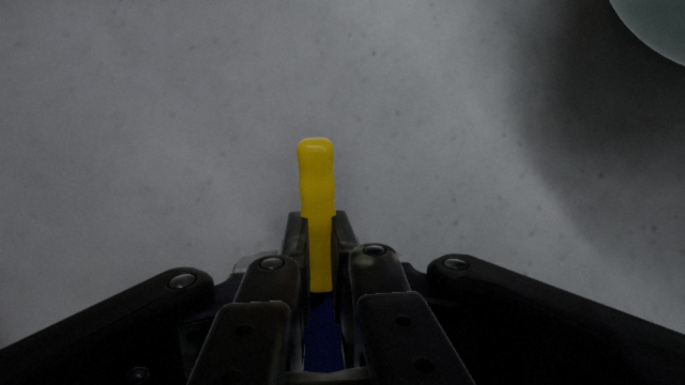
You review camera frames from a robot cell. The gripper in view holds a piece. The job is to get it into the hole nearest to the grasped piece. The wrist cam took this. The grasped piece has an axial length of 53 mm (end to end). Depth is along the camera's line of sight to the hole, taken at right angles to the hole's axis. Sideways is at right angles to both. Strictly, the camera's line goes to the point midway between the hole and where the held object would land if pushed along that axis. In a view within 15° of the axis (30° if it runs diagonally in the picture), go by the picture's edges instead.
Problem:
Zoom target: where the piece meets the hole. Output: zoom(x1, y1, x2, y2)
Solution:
zoom(200, 150, 420, 370)
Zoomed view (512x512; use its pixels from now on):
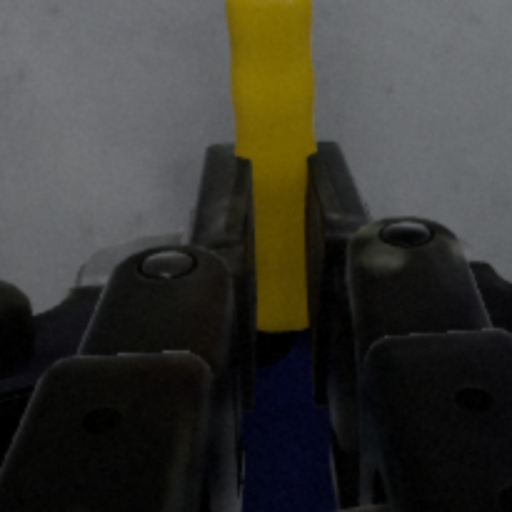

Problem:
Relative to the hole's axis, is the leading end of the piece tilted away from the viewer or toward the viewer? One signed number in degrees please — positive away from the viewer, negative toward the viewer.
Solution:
-8

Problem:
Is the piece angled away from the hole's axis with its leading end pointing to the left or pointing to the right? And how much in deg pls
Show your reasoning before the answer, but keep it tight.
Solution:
Leading end at (283, 318)
30 mm back along its center line: (274, 134)
If it were straight, that would be at (219, 163)
The difference has a component of 64.3 px to the right
At about 7.23 px/mm, that's 64.3 / 7.23 = 8.9 mm
Its tail end leans asin(8.9 / 30) = 17° that way, so its leading end points to the left
Final answer: 17° left

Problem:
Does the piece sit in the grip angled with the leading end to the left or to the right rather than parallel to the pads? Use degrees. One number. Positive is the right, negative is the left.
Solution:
1

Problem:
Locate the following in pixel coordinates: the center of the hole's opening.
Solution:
(246, 334)

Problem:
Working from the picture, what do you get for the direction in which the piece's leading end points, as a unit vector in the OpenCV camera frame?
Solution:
[0.03, 0.95, 0.30]

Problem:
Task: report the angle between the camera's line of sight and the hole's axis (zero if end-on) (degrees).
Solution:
48

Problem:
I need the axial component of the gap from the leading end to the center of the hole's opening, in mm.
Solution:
1.5

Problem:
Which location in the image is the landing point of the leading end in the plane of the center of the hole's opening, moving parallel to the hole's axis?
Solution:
(286, 325)
